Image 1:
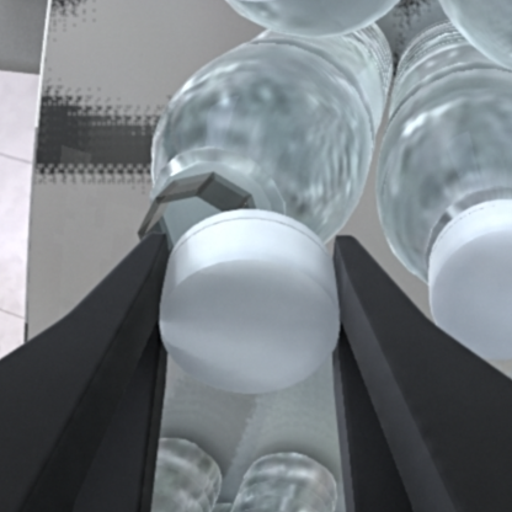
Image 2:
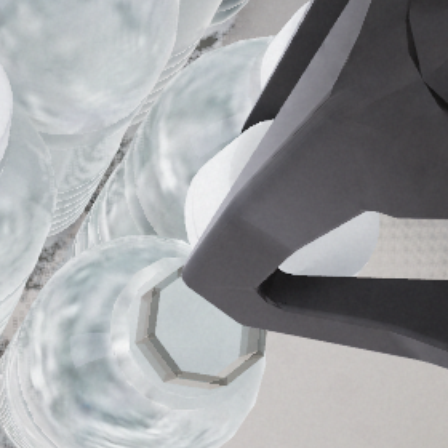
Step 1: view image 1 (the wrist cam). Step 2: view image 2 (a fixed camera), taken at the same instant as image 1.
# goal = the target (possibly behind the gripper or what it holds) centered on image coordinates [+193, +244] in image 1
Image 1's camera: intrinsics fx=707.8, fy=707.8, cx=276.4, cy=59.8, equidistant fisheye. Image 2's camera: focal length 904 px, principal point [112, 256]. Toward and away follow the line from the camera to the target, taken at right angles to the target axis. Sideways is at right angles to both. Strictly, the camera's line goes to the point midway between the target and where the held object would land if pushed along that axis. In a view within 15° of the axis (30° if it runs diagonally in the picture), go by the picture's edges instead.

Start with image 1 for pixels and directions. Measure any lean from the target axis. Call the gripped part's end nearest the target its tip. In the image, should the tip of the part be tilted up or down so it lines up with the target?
down
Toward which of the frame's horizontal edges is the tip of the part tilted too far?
Toward the top edge
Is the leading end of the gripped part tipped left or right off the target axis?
Left
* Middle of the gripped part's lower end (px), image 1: [250, 279]
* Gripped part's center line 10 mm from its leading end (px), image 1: [249, 316]
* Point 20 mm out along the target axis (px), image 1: [156, 292]
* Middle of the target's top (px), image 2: [209, 321]
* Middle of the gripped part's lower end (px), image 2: [259, 230]
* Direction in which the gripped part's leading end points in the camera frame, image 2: [-0.39, 0.32, 0.86]
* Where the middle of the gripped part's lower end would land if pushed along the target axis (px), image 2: [234, 247]
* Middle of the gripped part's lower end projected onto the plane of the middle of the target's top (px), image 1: [267, 247]
